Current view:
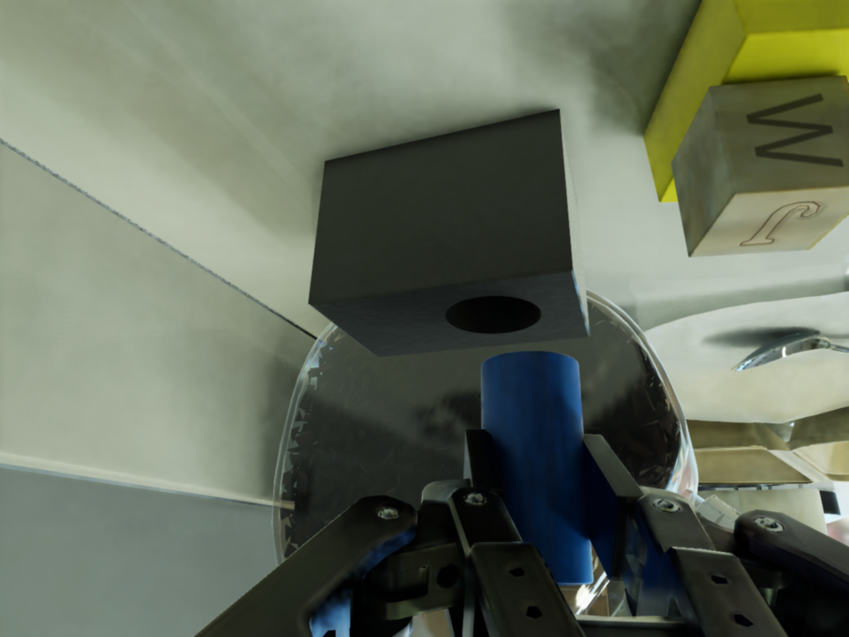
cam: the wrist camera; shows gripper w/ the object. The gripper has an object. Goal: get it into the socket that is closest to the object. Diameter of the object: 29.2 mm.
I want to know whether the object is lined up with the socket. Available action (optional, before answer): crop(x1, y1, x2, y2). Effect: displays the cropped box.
crop(360, 210, 750, 600)
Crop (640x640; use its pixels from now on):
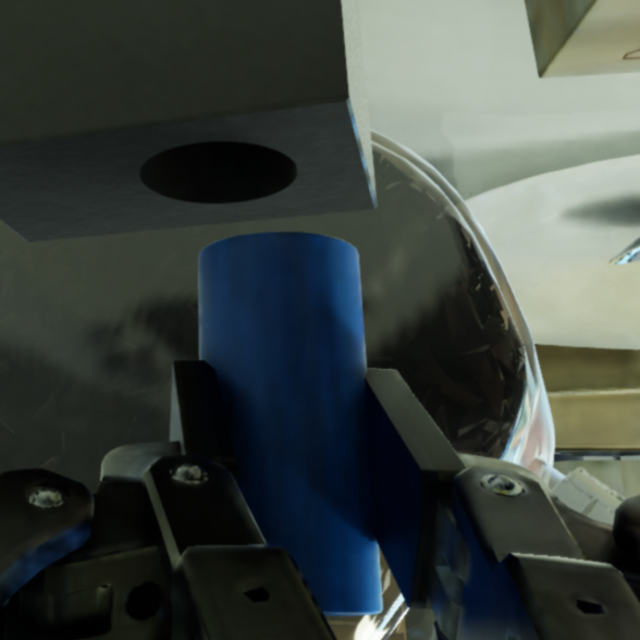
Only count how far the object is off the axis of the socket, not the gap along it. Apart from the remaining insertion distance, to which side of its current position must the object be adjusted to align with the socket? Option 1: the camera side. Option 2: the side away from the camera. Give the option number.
2
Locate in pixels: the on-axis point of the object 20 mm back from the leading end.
(281, 363)
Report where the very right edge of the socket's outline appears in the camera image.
(297, 172)
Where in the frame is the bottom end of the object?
(277, 254)
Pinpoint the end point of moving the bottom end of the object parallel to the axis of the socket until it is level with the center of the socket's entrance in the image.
(273, 166)
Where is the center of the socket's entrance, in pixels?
(218, 174)
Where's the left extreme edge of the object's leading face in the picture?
(198, 255)
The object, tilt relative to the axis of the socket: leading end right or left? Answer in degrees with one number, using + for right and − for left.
+1
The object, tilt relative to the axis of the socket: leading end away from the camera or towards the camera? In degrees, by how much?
towards, 2°
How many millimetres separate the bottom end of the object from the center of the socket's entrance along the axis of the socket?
18 mm
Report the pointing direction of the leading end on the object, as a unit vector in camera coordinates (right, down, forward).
[0.03, -0.93, 0.36]
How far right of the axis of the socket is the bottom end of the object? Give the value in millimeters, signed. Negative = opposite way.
+11
